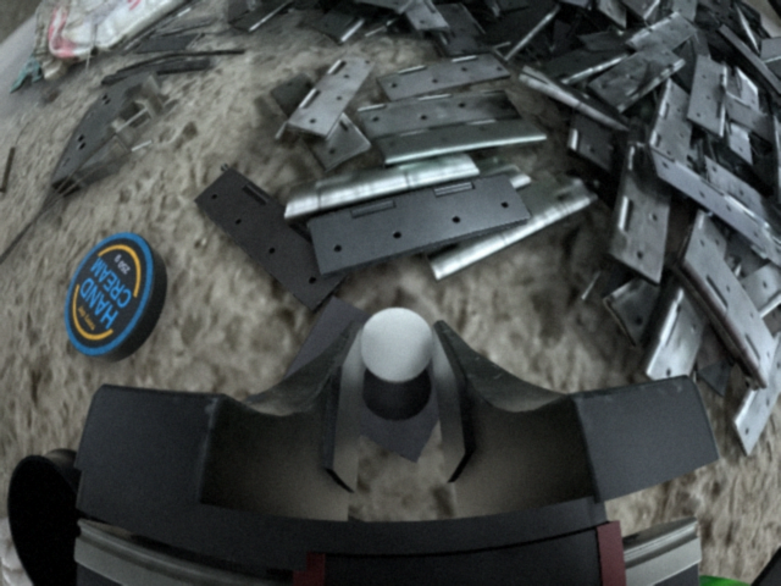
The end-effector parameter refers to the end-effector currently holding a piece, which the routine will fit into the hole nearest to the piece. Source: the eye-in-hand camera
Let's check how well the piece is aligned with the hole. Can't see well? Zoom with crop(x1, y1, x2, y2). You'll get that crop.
crop(290, 210, 510, 430)
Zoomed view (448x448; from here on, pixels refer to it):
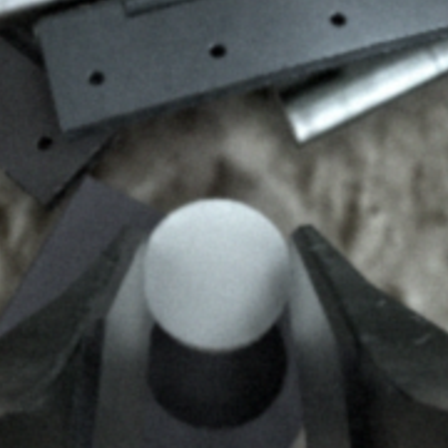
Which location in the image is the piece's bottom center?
(216, 283)
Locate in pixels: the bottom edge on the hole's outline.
(215, 429)
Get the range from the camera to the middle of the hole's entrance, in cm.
15.8 cm
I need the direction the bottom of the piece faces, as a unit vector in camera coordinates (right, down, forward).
[0.03, 0.30, 0.95]
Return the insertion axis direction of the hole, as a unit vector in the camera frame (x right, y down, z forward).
[0.02, 0.38, 0.93]
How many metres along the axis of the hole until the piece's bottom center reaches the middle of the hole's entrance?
Can't tell exactly from nearly end-on: about 0.0000 to 0.0120 m. A look from the side would settle it.
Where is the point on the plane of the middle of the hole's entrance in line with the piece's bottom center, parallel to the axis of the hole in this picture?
(216, 288)
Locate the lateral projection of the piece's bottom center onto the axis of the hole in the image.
(214, 351)
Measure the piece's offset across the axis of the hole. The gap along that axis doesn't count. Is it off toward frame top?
Yes
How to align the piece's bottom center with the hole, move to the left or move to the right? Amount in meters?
0.0004 m left
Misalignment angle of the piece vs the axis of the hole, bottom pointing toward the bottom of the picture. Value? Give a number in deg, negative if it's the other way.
-5
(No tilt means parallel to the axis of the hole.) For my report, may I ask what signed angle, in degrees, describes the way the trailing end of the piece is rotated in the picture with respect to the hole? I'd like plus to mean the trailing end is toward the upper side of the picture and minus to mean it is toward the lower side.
-5°
